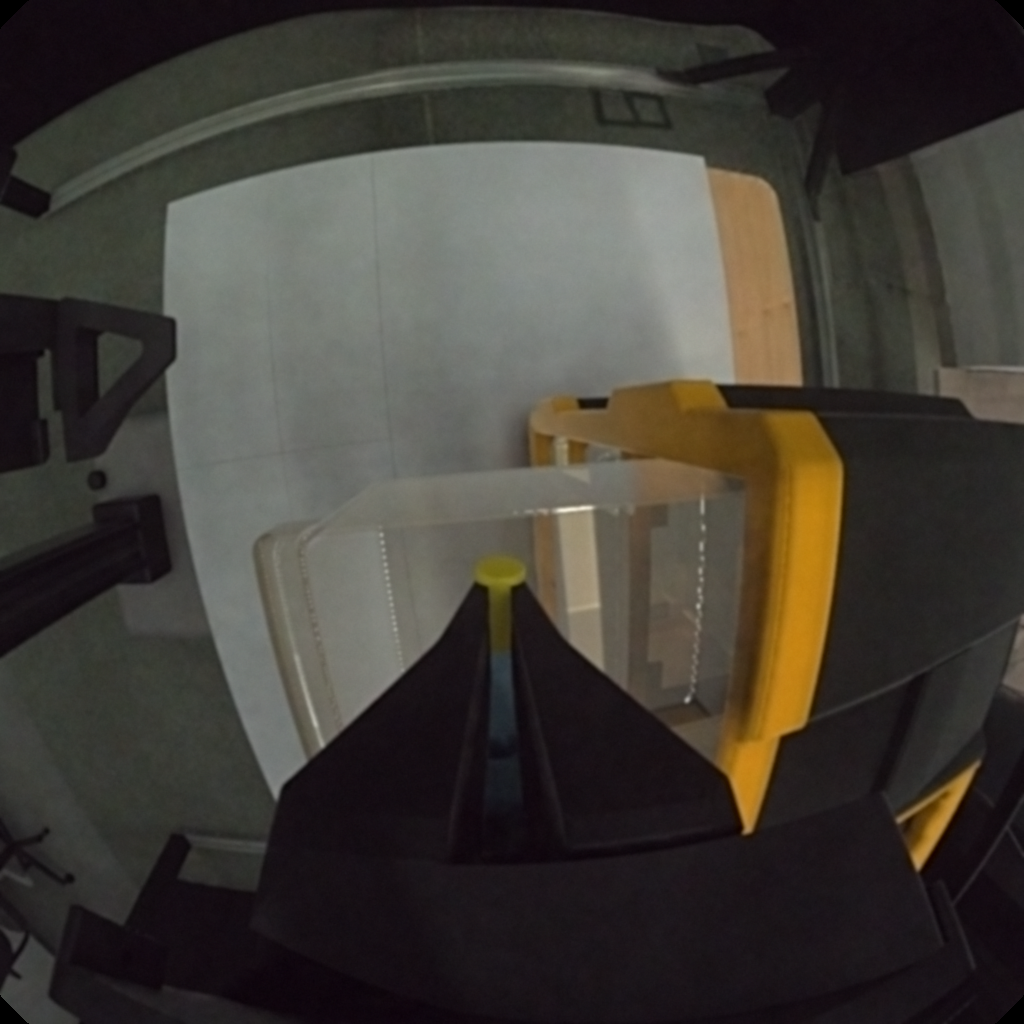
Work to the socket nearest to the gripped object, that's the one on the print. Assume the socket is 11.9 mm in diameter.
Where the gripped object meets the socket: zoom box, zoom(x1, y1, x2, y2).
zoom(370, 530, 710, 870)
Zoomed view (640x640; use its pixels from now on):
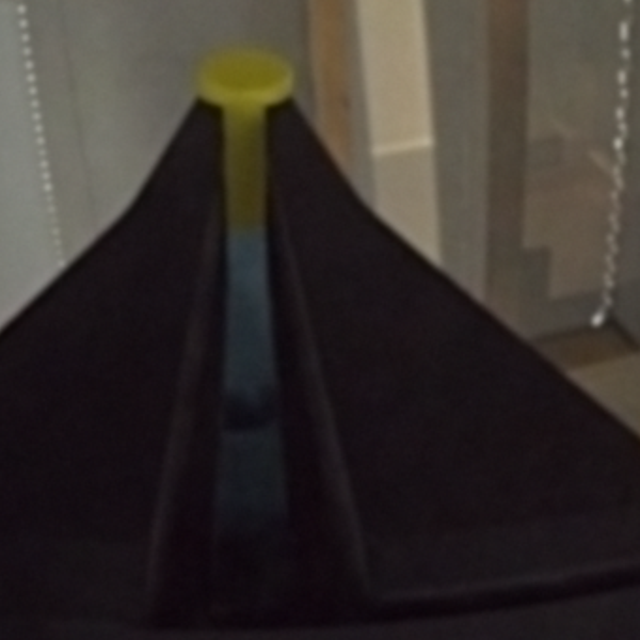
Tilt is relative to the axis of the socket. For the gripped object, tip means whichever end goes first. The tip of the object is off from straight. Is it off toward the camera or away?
away
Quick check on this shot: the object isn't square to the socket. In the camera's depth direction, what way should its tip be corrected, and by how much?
Toward the camera, 10.2°
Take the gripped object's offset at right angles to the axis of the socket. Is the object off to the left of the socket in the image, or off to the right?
It's off to the right.
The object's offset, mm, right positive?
1.5 mm
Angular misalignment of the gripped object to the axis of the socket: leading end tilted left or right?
left
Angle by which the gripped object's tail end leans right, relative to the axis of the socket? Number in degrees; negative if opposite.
+3.7
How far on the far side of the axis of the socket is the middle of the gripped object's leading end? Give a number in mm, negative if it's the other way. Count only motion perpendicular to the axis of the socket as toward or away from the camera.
+8.6
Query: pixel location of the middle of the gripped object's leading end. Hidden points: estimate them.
[240, 225]
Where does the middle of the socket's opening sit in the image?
[241, 405]
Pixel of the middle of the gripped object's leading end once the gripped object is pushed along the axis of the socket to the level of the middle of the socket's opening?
[249, 368]
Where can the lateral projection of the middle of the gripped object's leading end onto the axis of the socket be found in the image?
[230, 257]
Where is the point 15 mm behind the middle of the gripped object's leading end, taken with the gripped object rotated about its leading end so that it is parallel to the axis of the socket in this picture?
[234, 122]
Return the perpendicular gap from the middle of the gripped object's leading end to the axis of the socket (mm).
8.8
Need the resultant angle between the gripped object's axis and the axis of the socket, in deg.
10.8
